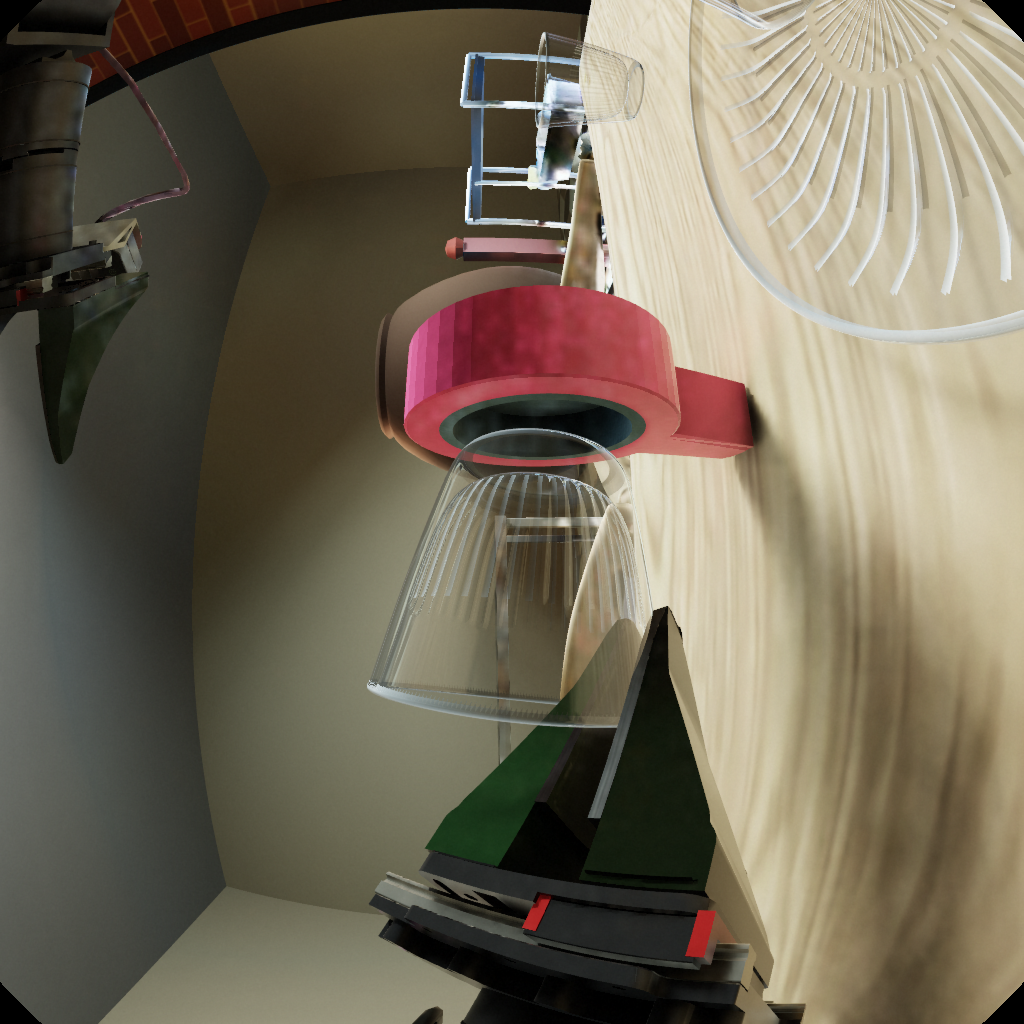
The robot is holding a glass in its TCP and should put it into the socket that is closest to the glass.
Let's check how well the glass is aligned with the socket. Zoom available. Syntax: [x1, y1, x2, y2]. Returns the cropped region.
[330, 250, 890, 810]
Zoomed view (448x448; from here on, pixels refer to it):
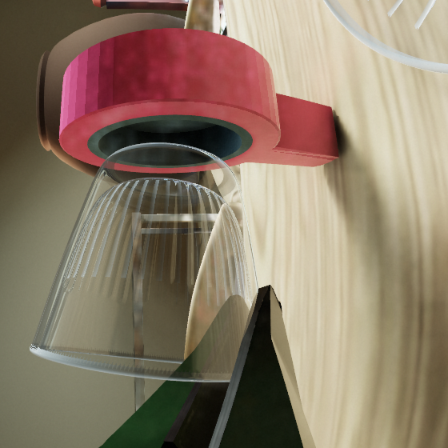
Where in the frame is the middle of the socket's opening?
(170, 146)
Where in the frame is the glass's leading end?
(168, 174)
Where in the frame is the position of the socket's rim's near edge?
(169, 119)
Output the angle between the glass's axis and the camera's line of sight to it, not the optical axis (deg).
65 degrees
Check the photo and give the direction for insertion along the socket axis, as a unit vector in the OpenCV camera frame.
[-0.01, -0.99, 0.15]
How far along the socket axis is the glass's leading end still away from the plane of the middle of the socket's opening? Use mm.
16.4 mm
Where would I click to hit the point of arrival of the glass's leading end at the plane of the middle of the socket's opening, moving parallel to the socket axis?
(167, 137)
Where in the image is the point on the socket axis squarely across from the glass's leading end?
(170, 181)
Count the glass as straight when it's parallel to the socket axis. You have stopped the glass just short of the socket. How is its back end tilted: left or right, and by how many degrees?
Left, 6°
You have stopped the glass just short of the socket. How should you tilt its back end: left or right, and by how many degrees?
Right, 6°
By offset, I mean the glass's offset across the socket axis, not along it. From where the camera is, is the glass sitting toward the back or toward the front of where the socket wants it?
front
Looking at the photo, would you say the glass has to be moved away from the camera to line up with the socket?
Yes
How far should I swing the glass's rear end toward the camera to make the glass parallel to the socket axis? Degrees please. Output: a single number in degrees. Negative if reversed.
-11
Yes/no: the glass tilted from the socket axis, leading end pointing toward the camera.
no
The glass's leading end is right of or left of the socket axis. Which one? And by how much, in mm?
left, 0.9 mm
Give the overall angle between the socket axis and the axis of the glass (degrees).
12 degrees
